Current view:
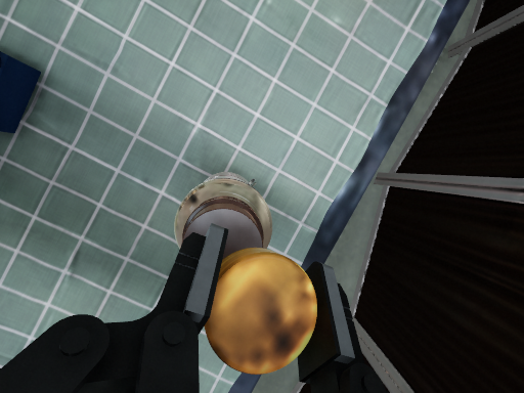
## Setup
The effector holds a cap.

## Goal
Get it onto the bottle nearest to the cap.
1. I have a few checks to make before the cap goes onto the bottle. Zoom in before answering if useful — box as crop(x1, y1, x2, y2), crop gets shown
crop(120, 160, 340, 380)
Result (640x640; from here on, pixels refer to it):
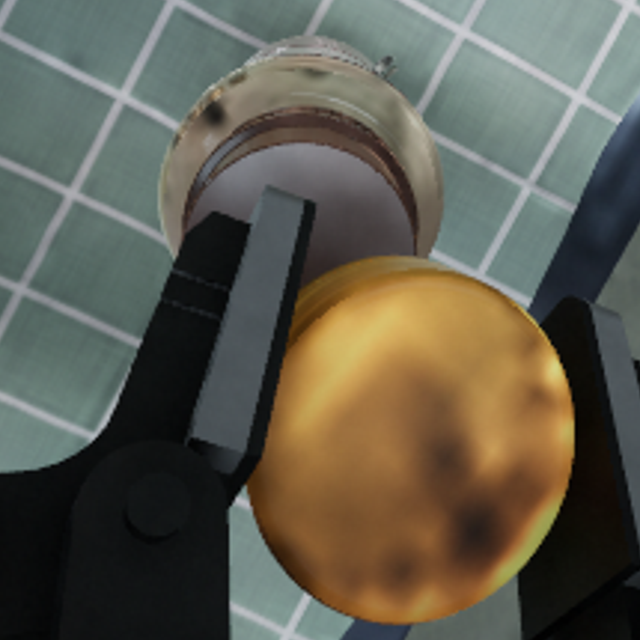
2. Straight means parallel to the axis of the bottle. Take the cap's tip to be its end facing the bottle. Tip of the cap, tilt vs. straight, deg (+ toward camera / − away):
-11.4°
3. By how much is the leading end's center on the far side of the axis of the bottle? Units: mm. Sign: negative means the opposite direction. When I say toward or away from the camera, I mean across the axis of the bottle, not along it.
17.0
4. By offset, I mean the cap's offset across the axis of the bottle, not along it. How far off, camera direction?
17.0 mm too far from the camera.
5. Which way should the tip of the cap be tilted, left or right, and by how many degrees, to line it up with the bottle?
Right, 9.7 degrees
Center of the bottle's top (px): (300, 257)
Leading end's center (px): (388, 406)
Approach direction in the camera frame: [-0.11, -0.11, 0.99]
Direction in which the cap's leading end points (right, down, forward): [-0.27, 0.09, 0.96]
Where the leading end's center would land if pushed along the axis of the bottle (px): (381, 362)
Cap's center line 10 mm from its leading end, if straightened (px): (395, 447)
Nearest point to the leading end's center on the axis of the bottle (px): (296, 289)
